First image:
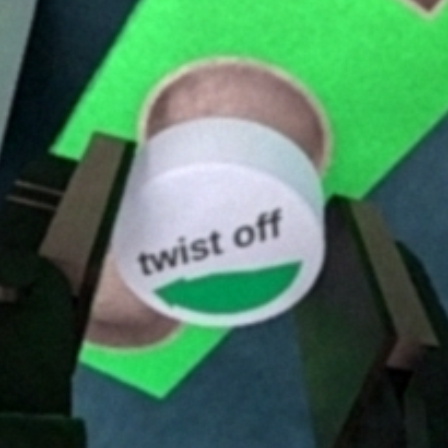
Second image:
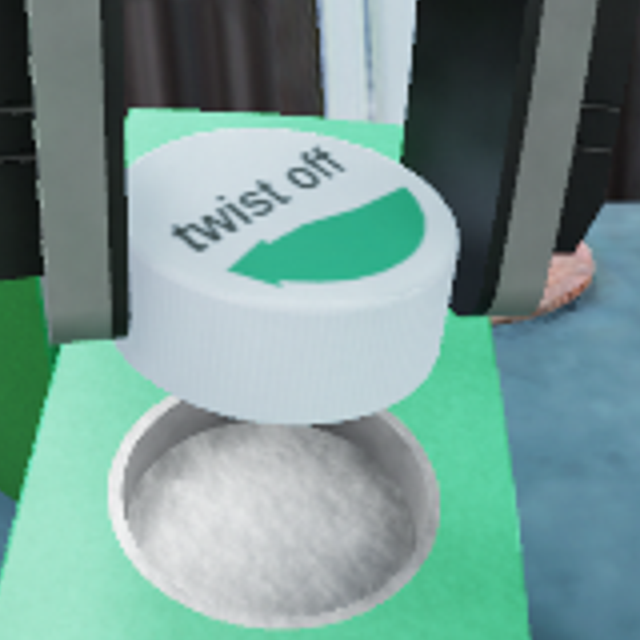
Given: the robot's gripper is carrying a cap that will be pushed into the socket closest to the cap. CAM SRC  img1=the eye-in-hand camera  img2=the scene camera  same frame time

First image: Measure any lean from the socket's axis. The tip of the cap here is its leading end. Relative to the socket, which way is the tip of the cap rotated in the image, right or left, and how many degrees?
Left, 4 degrees

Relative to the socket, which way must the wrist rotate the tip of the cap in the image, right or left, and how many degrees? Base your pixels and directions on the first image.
Right, 4 degrees

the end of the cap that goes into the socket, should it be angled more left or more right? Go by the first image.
right

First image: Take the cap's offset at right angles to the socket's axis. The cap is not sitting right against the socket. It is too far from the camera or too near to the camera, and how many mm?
Too near to the camera, by 3.6 mm.

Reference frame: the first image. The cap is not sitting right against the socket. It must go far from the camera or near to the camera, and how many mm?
Far from the camera, by 3.6 mm.

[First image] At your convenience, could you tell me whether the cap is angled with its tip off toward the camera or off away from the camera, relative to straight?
Away

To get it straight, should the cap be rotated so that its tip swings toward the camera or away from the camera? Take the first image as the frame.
Toward the camera
